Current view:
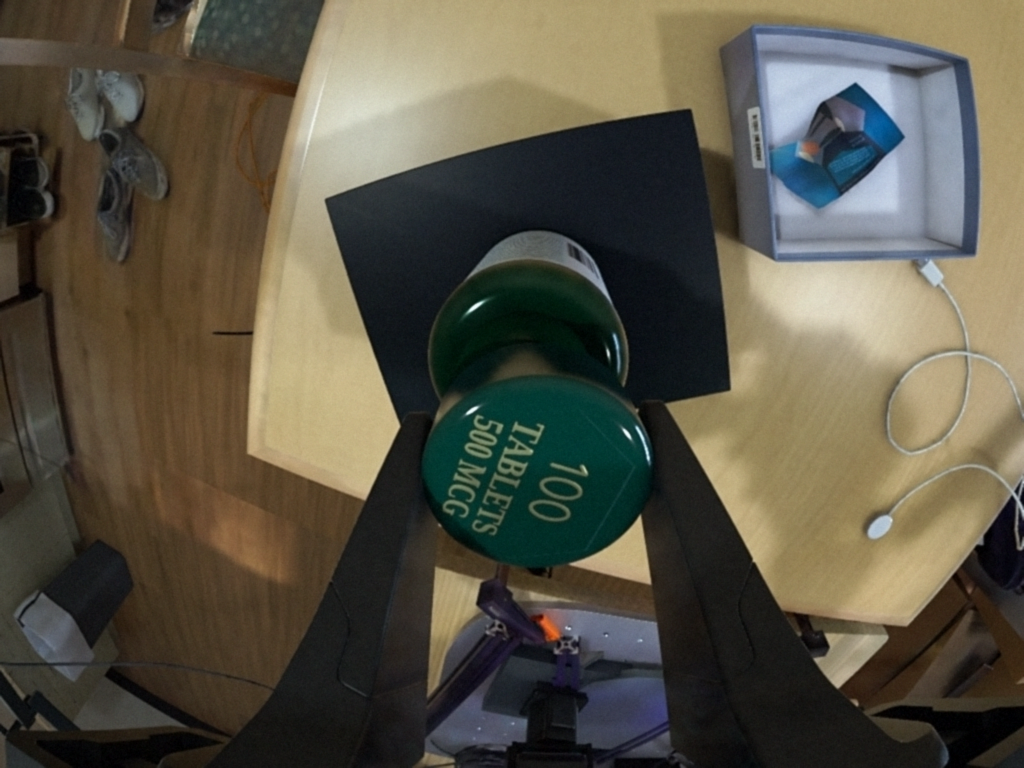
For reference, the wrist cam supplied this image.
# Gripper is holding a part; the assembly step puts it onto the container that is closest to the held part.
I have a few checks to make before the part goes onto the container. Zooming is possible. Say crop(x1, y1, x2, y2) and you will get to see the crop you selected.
crop(400, 240, 710, 550)
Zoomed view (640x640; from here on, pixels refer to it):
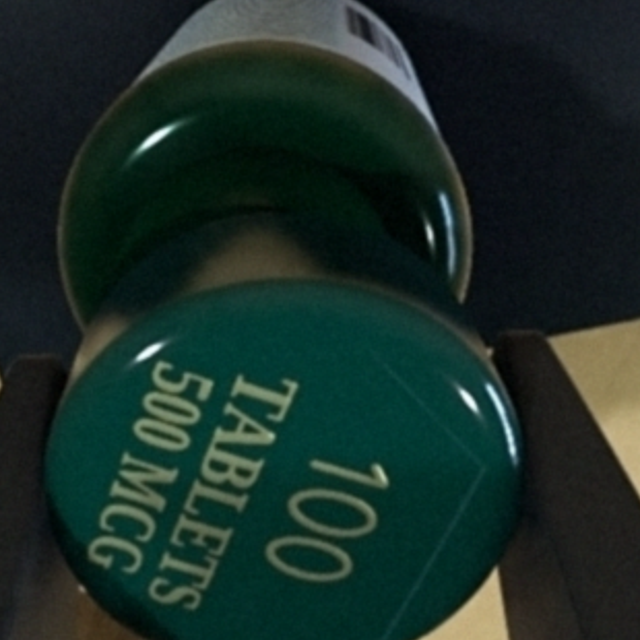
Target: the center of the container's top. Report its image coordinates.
(246, 354)
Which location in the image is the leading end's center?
(281, 404)
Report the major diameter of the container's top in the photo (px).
317 px
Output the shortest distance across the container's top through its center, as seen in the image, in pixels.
278 px
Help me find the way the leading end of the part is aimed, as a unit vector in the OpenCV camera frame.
[0.02, -0.41, 0.91]
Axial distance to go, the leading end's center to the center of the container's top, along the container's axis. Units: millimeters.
4.2 mm
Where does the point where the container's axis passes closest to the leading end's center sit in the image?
(243, 374)
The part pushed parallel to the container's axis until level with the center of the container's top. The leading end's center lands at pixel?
(283, 383)
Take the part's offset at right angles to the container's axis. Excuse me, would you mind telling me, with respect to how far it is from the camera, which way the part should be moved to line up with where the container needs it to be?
Nearer the camera
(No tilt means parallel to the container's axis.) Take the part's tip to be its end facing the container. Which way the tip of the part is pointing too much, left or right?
It points too much to the left.
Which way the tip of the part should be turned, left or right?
It should be turned to the right.
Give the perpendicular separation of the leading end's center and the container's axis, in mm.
4.8 mm
